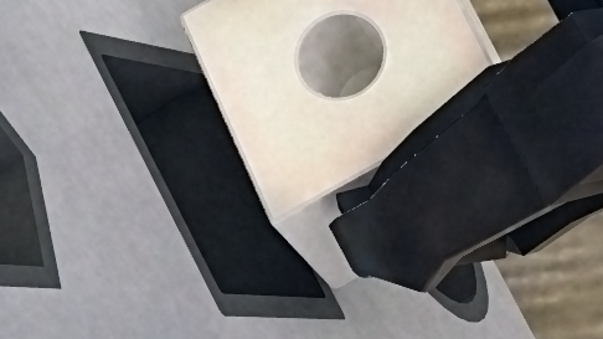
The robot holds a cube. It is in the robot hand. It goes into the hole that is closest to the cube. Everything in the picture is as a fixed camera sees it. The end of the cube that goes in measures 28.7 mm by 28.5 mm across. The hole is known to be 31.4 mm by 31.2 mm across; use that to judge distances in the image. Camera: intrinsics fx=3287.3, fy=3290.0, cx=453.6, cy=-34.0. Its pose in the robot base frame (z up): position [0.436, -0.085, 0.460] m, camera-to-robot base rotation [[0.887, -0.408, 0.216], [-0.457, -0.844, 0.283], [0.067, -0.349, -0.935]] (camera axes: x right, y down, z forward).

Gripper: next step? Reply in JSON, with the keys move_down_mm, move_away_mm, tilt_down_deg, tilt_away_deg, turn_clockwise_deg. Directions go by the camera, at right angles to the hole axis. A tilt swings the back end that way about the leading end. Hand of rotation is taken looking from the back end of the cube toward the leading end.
{"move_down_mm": -0.2, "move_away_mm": 0.3, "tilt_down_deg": -4, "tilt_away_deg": -12, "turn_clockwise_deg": -8}

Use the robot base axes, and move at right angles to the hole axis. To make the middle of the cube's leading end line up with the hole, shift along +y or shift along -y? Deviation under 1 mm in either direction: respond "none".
none

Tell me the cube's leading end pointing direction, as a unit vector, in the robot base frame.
[-0.97, 0.01, -0.25]

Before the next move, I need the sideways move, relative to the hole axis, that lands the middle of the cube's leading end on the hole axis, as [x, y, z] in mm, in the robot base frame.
[0.1, 0.3, -0.2]

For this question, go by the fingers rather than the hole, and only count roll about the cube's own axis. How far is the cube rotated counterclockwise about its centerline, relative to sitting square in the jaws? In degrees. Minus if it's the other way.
-6
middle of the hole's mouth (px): (216, 179)
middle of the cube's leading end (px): (254, 157)
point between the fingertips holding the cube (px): (327, 104)
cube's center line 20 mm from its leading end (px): (405, 76)
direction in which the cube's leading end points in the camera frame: [-0.88, 0.47, 0.02]
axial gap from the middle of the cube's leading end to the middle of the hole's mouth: 5.5 mm
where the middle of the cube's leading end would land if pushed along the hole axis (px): (216, 181)
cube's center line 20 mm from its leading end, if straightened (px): (393, 68)
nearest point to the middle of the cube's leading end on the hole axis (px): (254, 155)
